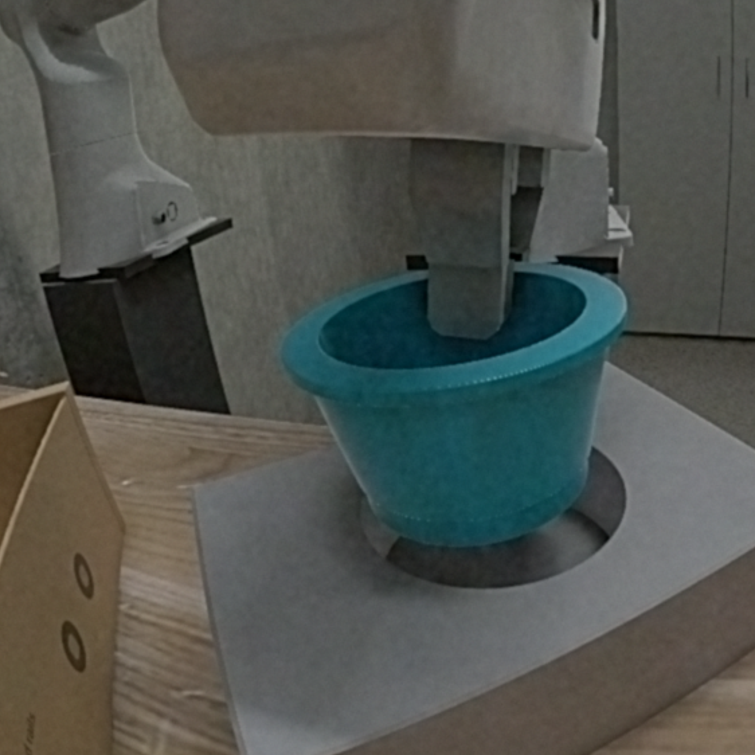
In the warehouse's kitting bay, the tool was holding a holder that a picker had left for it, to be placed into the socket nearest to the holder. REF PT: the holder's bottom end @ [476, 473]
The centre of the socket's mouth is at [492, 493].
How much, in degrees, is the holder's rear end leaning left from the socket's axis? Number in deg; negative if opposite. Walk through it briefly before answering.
Bottom at [476, 473]
30 mm back along its center line: [458, 363]
If it were straight, that would be at [465, 363]
The difference has a component of 7.4 px left
At about 4.47 px/mm, that's 7.4 / 4.47 = 1.7 mm
Its rear end leans asin(1.7 / 30) = 3° that way, so its bottom points right
=> 3
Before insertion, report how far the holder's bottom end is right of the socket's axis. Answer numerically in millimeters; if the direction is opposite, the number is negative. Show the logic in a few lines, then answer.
Bottom at [476, 473], socket at [492, 493]
Gap along the axis ≈ 3.2 mm
Pushed straight in, it lands at [477, 484]
Its miss has a component of 13.5 px left
Scale that way ≈ 4.06 px/mm
Offset = 13.5 / 4.06 = 3.3 mm
=> -3.3
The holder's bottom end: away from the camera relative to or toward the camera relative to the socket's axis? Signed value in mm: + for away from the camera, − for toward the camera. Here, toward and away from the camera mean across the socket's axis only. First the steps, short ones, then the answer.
Bottom at [476, 473], socket at [492, 493]
Gap along the axis ≈ 3.2 mm
Pushed straight in, it lands at [477, 484]
Its miss has a component of 10.1 px away from the camera
Scale that way ≈ 2.42 px/mm
Offset = 10.1 / 2.42 = 4.2 mm
=> 4.2
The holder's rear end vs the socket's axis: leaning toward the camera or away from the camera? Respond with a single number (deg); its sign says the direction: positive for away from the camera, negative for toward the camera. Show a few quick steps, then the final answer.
If it were straight, the holder would be seen about 55° from end-on
It's seen about 56° from end-on
Its rear end leans 56 - 55 = 1° away from the camera, so its bottom points toward the camera
=> 1
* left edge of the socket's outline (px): [361, 503]
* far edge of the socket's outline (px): [484, 425]
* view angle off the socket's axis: 53°
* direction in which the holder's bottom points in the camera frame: [0.09, 0.90, 0.43]
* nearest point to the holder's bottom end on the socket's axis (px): [491, 482]
